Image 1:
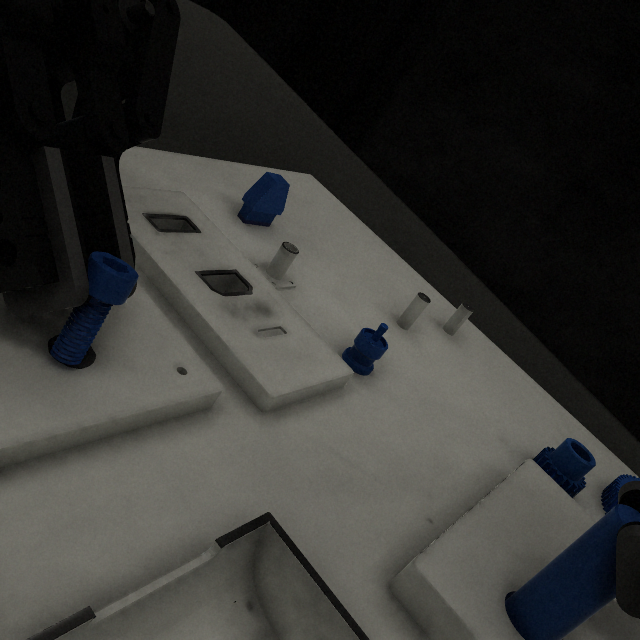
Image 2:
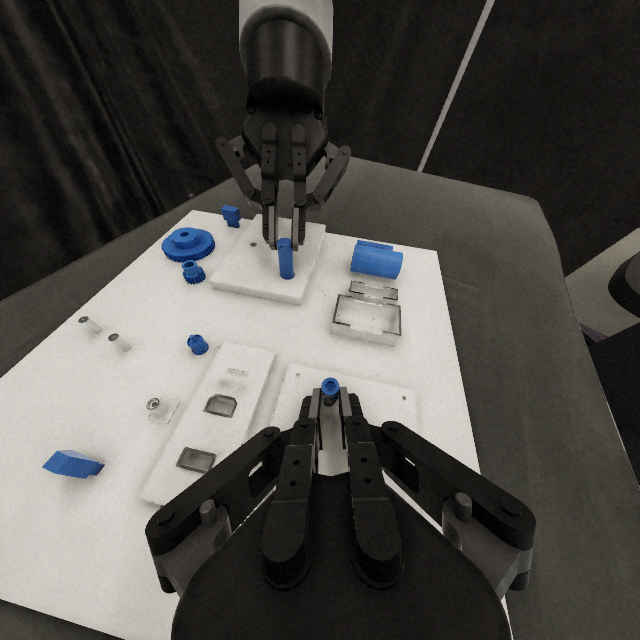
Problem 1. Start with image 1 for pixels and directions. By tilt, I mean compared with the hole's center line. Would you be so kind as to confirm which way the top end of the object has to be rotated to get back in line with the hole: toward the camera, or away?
Toward
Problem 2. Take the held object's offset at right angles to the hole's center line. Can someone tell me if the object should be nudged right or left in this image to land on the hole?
It should be nudged right.
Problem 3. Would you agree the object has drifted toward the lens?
Yes
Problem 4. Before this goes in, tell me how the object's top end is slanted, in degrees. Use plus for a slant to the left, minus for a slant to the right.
-3°
